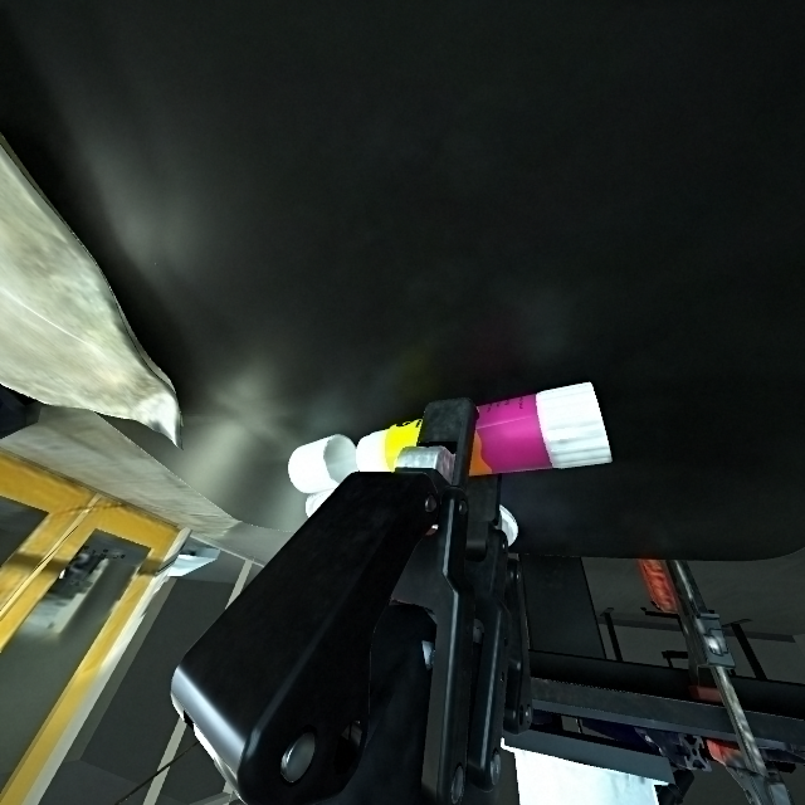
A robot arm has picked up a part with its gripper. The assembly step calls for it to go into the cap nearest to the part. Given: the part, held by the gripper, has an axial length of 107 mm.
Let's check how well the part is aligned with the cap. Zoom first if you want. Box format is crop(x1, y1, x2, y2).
crop(240, 270, 550, 580)
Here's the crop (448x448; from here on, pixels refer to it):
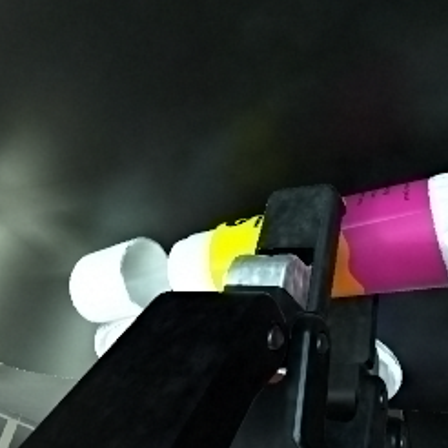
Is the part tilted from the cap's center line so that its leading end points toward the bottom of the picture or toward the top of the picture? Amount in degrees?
Up, 4°
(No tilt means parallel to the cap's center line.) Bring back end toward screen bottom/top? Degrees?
Toward screen top, 4°
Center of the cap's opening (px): (148, 274)
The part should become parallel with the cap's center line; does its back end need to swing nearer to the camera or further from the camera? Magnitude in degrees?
Further, 1°
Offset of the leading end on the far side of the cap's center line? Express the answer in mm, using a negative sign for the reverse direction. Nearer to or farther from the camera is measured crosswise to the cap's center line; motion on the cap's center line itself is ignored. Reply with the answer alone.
-0.5
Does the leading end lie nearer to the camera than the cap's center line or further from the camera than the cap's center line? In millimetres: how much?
Nearer, 0.5 mm
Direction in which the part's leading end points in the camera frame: [-0.83, 0.22, 0.51]
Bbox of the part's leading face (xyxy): [166, 239, 206, 303]
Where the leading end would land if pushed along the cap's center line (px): (149, 280)
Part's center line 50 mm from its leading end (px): (310, 251)
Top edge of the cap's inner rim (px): (141, 239)
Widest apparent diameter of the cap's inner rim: 71 px
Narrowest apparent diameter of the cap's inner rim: 48 px
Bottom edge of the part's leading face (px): (193, 303)
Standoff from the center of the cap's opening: 19.8 mm
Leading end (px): (188, 271)
